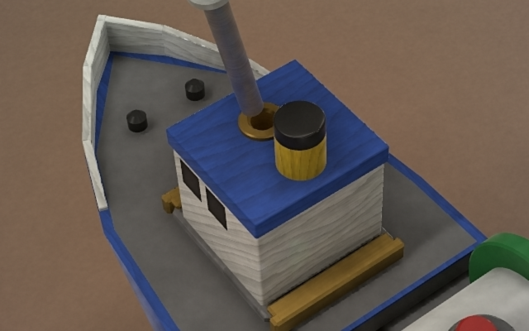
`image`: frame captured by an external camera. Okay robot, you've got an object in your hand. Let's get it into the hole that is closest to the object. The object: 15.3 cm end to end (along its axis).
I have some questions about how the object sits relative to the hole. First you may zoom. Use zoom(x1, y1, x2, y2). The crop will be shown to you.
zoom(190, 10, 310, 130)
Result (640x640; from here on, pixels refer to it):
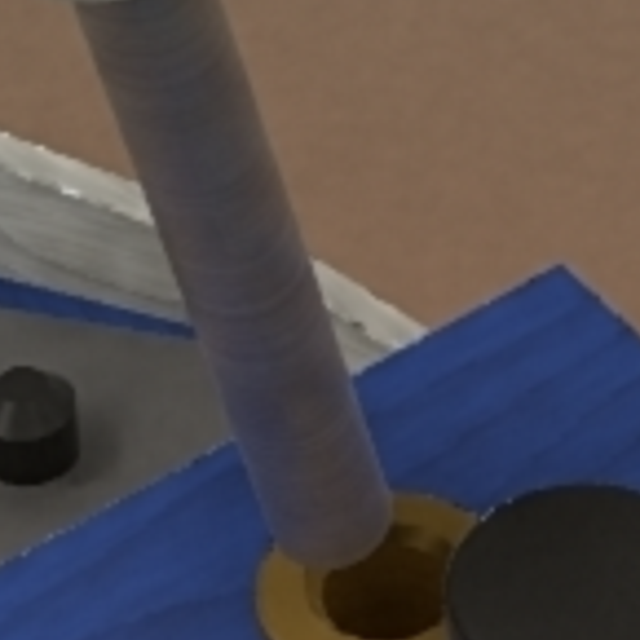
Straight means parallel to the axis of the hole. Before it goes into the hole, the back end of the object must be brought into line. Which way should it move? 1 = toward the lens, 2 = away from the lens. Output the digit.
2
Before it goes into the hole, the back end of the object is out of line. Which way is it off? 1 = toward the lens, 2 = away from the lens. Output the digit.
1
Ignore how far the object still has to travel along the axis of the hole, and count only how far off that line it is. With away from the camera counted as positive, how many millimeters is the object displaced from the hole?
1.8 mm
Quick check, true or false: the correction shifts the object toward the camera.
True
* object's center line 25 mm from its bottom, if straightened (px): (314,247)
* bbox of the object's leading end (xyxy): [278, 478, 392, 579]
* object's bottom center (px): (335,528)
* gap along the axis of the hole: 3.4 mm
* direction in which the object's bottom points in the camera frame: [0.16, 0.44, 0.88]
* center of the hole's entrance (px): (386,582)
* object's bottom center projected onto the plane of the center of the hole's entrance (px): (338,565)
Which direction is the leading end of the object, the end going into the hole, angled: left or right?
right
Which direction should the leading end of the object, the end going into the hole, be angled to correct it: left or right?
left
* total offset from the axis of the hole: 3.5 mm
